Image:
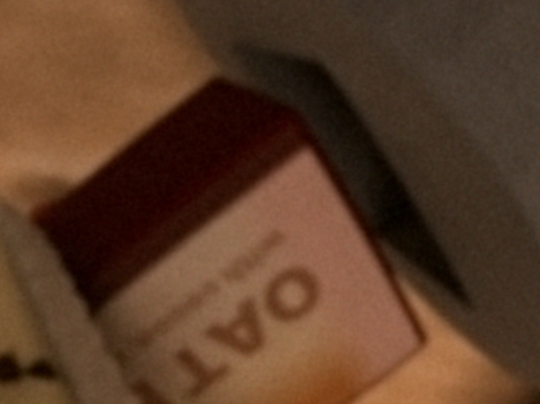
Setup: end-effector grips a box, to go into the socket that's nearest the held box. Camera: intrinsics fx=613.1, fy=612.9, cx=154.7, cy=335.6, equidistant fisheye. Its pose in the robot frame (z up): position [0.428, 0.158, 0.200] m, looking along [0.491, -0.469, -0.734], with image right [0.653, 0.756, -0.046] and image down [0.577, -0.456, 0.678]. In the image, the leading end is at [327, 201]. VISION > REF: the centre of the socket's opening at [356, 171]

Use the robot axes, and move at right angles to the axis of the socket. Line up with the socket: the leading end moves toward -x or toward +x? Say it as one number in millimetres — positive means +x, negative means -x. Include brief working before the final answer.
Move toward the bottom of the picture ≈ -0.8 mm, along [0.85, 0.17, 0.49]
Move further from the camera ≈ -1.9 mm, along [0.52, -0.28, -0.81]
x: -0.8 × 0.85 + -1.9 × 0.52 = -1.7 mm
So: -1.7

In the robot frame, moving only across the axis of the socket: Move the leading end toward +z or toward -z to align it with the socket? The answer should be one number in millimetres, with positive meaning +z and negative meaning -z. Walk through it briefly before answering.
Move toward the bottom of the picture ≈ -0.8 mm, along [0.85, 0.17, 0.49]
Move further from the camera ≈ -1.9 mm, along [0.52, -0.28, -0.81]
z: -0.8 × 0.49 + -1.9 × -0.81 = 1.1 mm
So: 1.1

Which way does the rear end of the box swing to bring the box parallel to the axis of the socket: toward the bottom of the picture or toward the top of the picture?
Down

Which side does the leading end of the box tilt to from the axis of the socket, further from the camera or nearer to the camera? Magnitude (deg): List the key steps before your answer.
If it were straight, the box would be seen about 81° from end-on
It's seen about 80° from end-on
Its rear end leans 81 - 80 = 1° nearer to the camera, so its leading end points further from the camera
So: Further, 1 deg

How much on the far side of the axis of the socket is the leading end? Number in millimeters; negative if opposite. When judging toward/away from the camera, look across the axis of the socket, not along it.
1.9

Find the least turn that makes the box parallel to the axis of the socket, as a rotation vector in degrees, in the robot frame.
[-1, 1, 4]

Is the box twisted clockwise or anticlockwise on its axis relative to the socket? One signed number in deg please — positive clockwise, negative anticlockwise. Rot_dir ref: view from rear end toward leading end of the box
0

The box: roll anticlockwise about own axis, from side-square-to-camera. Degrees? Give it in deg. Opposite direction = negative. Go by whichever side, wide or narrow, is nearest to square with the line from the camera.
-31

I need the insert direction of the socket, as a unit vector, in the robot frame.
[0.00, 0.95, -0.33]

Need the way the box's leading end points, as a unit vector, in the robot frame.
[0.07, 0.95, -0.31]
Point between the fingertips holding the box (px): [130, 356]
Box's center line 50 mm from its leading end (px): [138, 348]
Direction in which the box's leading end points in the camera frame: [0.78, -0.60, -0.18]
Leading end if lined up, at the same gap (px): [326, 197]
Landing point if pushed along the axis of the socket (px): [357, 175]
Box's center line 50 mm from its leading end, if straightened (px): [149, 360]
